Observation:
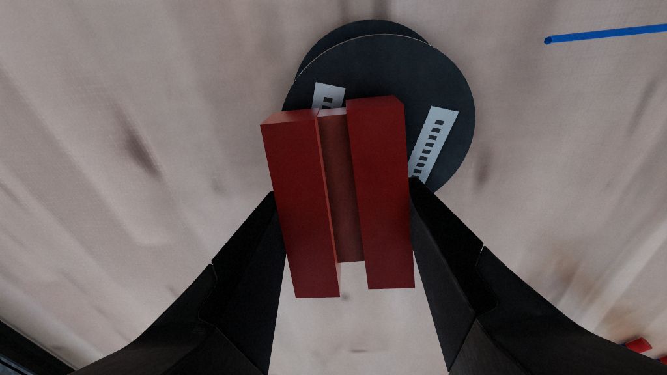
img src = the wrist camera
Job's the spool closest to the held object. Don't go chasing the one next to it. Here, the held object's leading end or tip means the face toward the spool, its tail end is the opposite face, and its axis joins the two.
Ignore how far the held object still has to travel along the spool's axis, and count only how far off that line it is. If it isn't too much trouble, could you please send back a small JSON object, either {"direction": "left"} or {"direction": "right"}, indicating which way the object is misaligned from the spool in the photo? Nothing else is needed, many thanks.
{"direction": "left"}

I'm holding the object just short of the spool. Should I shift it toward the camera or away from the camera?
I should shift it toward the camera.

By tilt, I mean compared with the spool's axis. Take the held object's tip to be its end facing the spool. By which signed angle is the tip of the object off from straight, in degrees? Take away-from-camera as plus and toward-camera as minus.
+11°

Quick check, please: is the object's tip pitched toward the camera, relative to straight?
No
